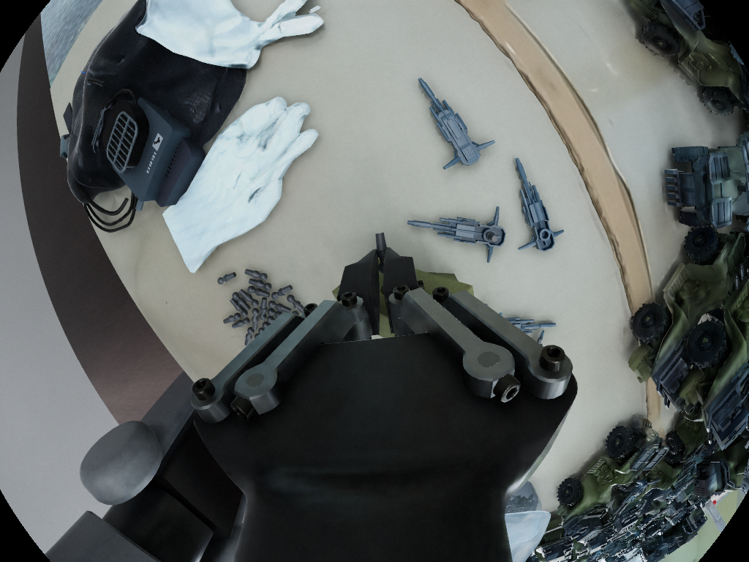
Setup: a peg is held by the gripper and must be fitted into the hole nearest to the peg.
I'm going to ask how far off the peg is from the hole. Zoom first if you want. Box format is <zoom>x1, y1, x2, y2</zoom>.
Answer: <zoom>320, 210, 420, 310</zoom>
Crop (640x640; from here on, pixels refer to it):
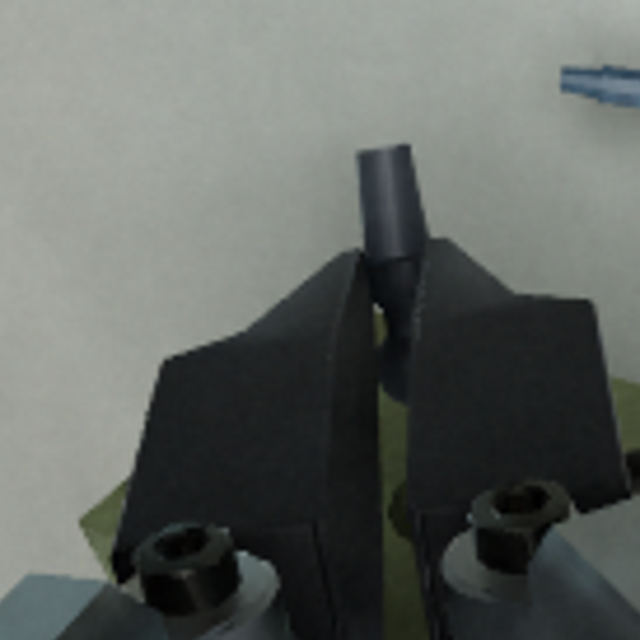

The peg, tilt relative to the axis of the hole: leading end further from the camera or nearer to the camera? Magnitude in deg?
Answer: nearer, 22 degrees

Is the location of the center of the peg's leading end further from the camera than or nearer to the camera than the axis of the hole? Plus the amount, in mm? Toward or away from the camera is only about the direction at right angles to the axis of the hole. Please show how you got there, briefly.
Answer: Leading end at x=421, y=406, hole at x=459, y=494
Gap along the axis ≈ 7.5 mm
Pushed straight in, it lands at x=446, y=470
Its miss has a component of 27.6 px further from the camera
Scale that way ≈ 6.7 px/mm
Offset = 27.6 / 6.7 = 4.1 mm
=> further, 4.1 mm

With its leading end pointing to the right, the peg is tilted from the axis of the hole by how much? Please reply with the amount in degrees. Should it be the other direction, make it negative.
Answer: -12

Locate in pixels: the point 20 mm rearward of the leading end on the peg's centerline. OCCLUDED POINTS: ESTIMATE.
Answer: x=387, y=181

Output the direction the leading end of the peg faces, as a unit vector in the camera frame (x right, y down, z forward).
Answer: [0.15, 0.96, 0.22]

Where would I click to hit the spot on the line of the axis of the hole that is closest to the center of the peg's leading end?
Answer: x=435, y=430

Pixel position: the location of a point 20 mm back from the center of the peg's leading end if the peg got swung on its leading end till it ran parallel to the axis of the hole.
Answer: x=349, y=218
